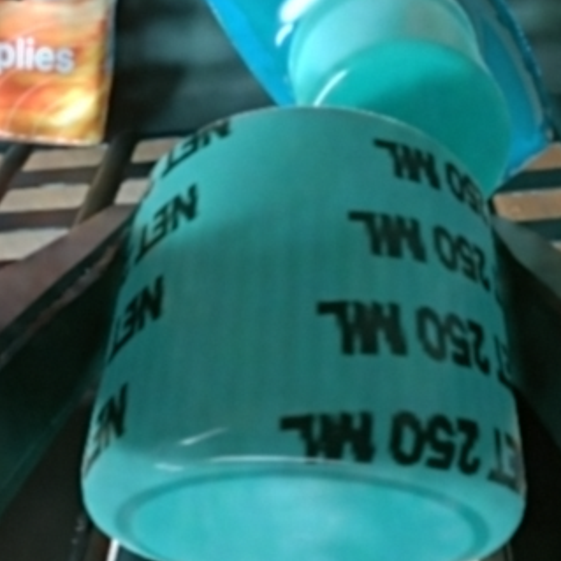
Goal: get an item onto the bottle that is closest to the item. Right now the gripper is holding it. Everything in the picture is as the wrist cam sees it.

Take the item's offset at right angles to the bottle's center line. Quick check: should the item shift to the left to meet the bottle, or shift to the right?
It should shift to the right.
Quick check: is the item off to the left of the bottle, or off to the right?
It's off to the left.
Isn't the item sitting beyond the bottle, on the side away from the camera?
Yes
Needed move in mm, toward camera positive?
1.3 mm
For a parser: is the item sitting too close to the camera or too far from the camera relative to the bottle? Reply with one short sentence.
It is too far from the camera.
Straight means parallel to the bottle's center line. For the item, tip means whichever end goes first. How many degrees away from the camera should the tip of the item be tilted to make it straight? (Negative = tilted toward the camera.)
21°
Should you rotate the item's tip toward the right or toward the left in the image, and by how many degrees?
Toward the left, 4°
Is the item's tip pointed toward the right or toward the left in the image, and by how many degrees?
Toward the right, 4°
